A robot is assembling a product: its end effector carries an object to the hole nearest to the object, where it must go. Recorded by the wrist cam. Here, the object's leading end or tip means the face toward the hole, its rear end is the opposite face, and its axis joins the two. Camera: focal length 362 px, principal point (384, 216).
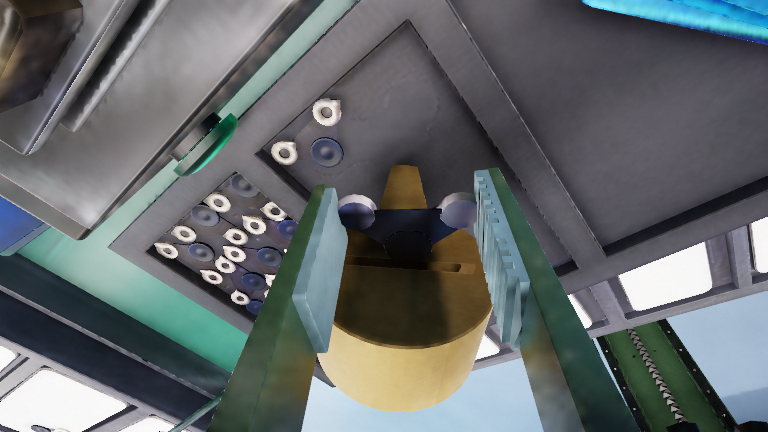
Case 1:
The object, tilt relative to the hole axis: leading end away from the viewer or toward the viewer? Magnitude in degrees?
away, 4°
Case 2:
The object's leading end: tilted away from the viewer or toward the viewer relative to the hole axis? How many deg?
away, 4°
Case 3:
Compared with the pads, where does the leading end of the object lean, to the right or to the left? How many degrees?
left, 5°
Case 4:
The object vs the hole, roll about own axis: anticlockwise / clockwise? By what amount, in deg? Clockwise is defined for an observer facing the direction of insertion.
anticlockwise, 1°
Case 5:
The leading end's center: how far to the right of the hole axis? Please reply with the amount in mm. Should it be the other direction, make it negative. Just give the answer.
2.4
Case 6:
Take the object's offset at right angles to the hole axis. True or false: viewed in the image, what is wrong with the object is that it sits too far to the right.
True
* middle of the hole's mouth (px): (401, 264)
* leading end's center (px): (408, 261)
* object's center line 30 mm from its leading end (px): (407, 198)
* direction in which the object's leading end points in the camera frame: [0.05, 0.75, 0.65]
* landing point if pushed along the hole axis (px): (408, 264)
